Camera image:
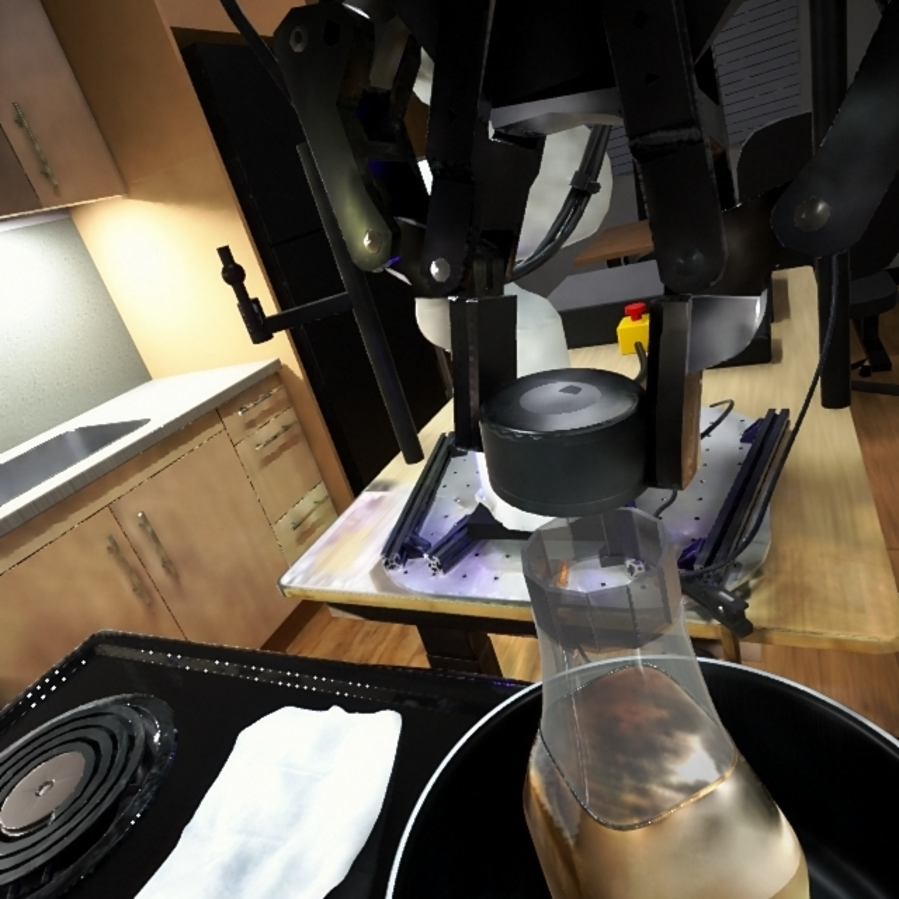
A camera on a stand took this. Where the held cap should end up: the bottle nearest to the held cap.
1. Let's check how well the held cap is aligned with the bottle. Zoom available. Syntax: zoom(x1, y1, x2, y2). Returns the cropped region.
zoom(450, 290, 810, 650)
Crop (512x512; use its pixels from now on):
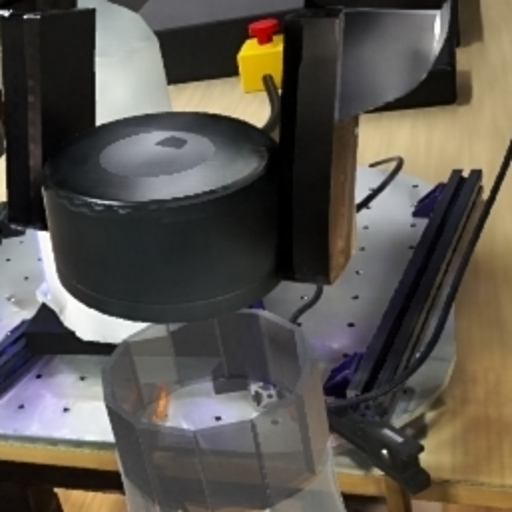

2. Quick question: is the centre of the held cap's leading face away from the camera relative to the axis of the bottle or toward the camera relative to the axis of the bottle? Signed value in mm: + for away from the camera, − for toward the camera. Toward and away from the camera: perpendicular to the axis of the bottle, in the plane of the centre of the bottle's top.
+11.7

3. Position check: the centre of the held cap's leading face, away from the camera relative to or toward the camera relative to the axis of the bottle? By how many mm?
away, 11.7 mm
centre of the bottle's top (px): x=204, y=364
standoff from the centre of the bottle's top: 13.8 mm

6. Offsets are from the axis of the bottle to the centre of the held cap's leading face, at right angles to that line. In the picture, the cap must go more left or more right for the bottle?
More right

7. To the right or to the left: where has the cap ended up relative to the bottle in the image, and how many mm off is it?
To the left, 1.9 mm

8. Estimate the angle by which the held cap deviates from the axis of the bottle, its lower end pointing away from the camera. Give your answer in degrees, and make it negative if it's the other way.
+2
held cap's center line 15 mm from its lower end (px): x=161, y=178
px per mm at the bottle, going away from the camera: 3.6
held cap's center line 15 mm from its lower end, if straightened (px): x=151, y=179

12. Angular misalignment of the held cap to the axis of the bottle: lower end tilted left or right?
left

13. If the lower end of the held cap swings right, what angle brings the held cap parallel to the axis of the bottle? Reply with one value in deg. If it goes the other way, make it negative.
+6
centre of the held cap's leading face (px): x=169, y=259
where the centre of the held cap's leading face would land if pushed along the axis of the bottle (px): x=184, y=327
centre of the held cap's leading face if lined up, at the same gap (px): x=188, y=291
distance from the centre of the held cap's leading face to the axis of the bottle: 11.8 mm
